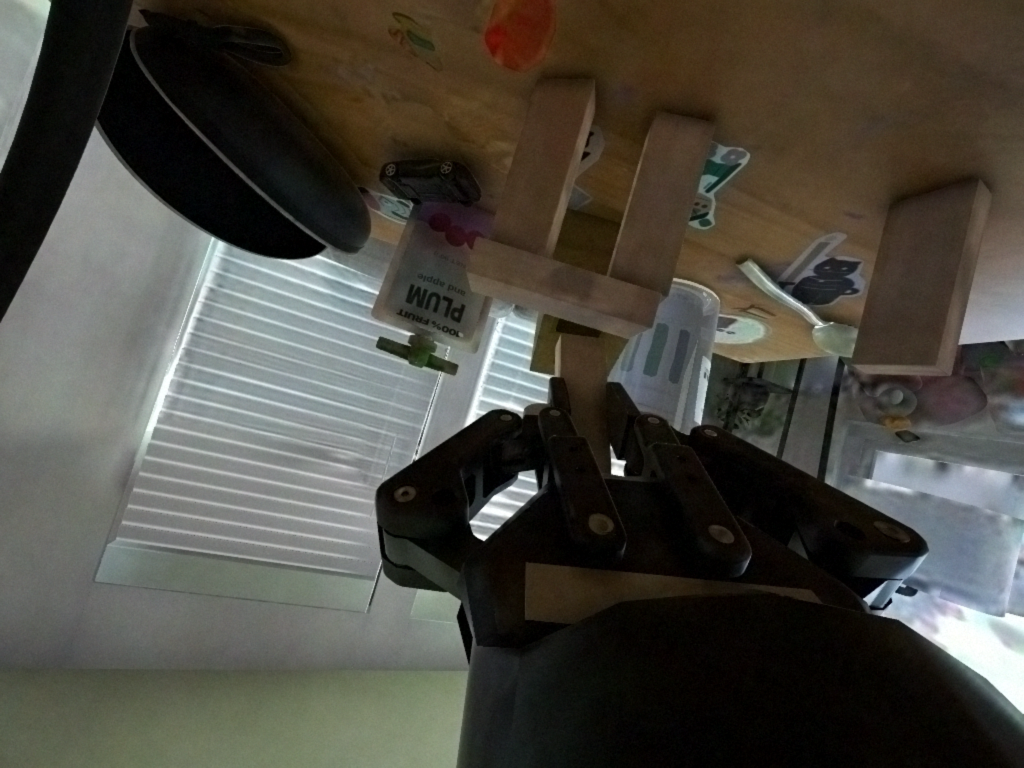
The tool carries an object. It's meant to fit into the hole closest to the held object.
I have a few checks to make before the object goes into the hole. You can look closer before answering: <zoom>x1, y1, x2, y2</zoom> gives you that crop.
<zoom>480, 260, 720, 500</zoom>
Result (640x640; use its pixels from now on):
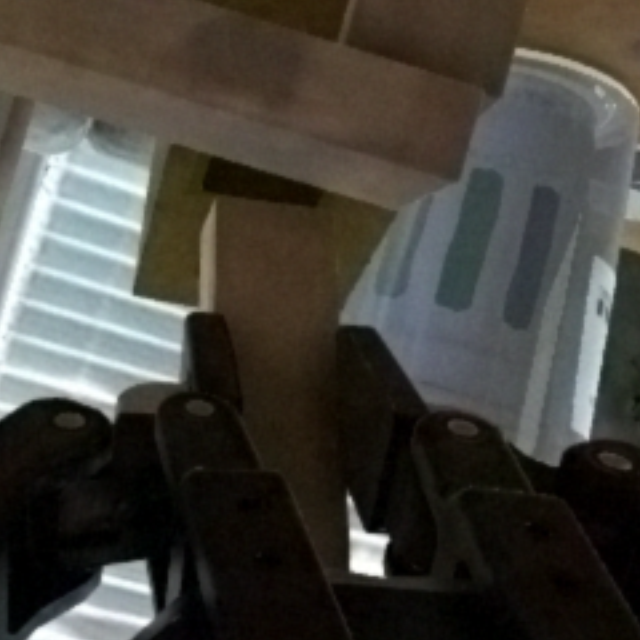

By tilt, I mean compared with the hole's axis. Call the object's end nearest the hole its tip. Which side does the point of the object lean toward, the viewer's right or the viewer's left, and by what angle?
The viewer's left, 2°

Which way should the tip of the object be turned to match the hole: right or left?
Right

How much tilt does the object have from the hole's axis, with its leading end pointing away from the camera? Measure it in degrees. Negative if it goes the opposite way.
-11

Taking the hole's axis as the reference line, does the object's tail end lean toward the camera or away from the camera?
away

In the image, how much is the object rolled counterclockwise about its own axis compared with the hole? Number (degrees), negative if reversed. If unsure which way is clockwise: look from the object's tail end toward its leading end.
-1

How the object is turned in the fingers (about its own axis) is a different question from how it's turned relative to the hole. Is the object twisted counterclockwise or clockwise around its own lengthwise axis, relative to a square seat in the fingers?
clockwise

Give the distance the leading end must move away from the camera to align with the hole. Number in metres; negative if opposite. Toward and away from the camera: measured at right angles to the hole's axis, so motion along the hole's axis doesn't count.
0.0044

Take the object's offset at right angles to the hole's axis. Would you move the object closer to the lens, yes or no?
No
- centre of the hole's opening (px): [267, 175]
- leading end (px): [266, 220]
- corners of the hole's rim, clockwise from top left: [216, 136], [339, 158], [314, 211], [200, 190]
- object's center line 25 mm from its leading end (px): [266, 327]
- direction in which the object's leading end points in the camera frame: [0.08, -0.90, 0.42]
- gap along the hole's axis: 0.0179 m
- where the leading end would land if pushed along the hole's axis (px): [268, 160]
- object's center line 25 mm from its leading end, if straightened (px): [262, 314]
